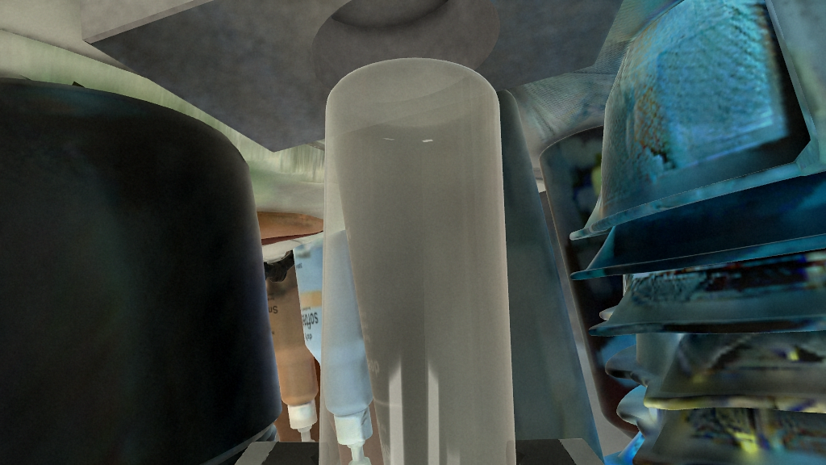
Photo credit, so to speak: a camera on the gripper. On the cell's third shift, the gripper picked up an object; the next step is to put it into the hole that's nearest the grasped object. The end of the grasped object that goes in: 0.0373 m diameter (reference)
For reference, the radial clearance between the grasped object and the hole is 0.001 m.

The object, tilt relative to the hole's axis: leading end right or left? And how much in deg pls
Right, 10 degrees
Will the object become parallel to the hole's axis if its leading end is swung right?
No
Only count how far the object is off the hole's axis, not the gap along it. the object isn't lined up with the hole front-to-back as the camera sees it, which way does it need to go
forward, toward the camera
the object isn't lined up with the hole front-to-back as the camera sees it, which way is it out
back, away from the camera
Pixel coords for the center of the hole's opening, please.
(406, 54)
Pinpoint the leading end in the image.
(412, 98)
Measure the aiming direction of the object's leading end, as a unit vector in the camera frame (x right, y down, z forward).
[-0.02, -0.99, 0.15]
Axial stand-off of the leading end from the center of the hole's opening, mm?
7.1 mm
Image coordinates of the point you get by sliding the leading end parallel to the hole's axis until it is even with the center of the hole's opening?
(406, 69)
